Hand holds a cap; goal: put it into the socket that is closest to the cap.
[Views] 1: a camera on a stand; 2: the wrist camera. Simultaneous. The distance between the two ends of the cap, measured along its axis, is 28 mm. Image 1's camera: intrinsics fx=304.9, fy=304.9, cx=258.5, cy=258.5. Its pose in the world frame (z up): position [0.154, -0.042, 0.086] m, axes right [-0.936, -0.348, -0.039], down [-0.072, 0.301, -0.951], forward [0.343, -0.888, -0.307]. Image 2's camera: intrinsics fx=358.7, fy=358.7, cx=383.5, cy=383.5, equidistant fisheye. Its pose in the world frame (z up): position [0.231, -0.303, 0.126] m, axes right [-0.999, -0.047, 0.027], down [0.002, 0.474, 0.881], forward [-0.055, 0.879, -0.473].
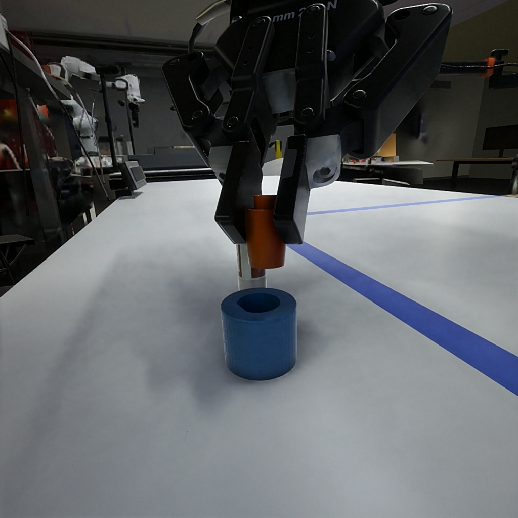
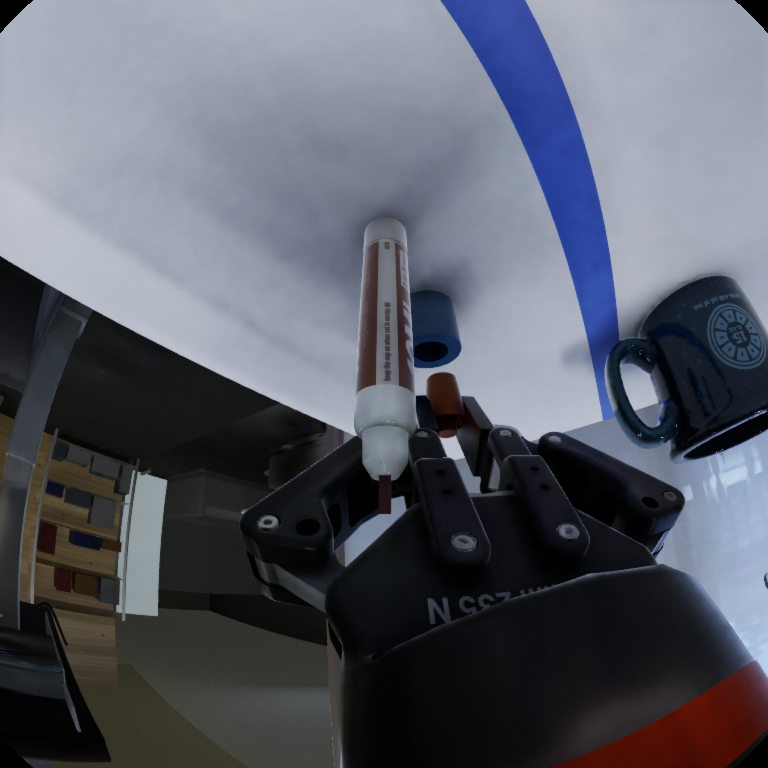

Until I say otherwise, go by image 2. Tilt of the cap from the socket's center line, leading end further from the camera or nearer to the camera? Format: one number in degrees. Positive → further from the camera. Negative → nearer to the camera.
5
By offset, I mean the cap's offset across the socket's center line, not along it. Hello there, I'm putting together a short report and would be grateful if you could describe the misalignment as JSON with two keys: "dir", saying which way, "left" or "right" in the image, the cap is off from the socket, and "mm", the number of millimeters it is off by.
{"dir": "right", "mm": 4.1}
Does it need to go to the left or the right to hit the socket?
left
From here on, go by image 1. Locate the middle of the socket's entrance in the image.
[258, 302]
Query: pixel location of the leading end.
[266, 264]
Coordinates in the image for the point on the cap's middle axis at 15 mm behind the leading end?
[265, 228]
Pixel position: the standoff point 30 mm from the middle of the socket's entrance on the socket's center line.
[255, 234]
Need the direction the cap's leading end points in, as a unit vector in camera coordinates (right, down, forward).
[0.03, 0.97, 0.23]
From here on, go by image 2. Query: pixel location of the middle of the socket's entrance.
[429, 352]
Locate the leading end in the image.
[441, 380]
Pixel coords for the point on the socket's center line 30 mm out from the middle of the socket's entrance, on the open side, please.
[435, 405]
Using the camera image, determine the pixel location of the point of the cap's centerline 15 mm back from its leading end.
[444, 407]
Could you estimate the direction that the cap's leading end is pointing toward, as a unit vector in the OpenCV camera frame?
[-0.01, -0.84, 0.54]
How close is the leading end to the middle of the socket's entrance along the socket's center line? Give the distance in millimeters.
17.2 mm
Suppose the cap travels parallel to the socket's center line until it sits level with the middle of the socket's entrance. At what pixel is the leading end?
[437, 350]
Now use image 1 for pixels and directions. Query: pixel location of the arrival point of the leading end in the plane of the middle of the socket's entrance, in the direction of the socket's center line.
[267, 302]
